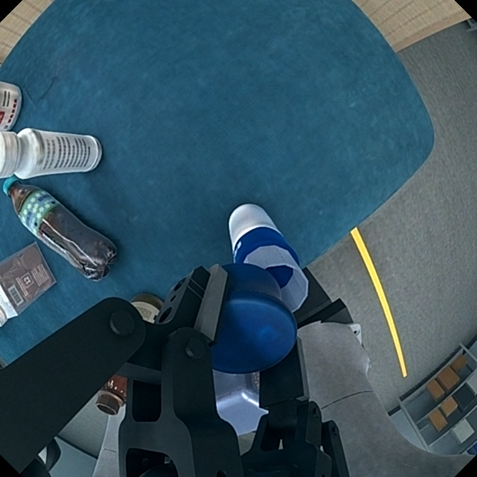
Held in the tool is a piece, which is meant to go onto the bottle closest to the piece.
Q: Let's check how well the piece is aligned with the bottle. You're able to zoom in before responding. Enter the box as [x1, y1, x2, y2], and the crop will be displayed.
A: [130, 220, 360, 450]
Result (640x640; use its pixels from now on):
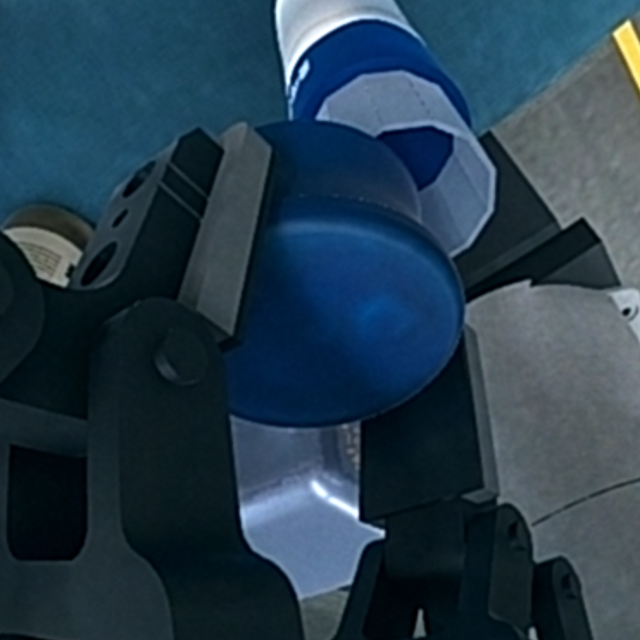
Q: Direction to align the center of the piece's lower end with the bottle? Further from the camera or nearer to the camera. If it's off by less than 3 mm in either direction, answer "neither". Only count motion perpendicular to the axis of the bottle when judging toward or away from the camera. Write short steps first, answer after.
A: Leading end at [301, 225], bottle at [408, 203]
Gap along the axis ≈ 8.6 mm
Pushed straight on, it lands at [299, 202]
Its miss has a component of 27.8 px nearer to the camera
Scale that way ≈ 3.97 px/mm
Offset = 27.8 / 3.97 = 7.0 mm
Final answer: Further
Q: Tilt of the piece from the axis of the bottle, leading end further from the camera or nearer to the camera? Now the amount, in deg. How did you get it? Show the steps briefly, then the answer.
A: If it were straight, the piece would be seen about 34° from end-on
It's seen about 35° from end-on
Its tail end leans 35 - 34 = 1° further from the camera, so its leading end points nearer to the camera
Final answer: 1 degree nearer
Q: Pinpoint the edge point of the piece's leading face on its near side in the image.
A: [270, 121]
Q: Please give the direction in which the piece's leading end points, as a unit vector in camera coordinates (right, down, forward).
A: [-0.05, -0.33, 0.94]
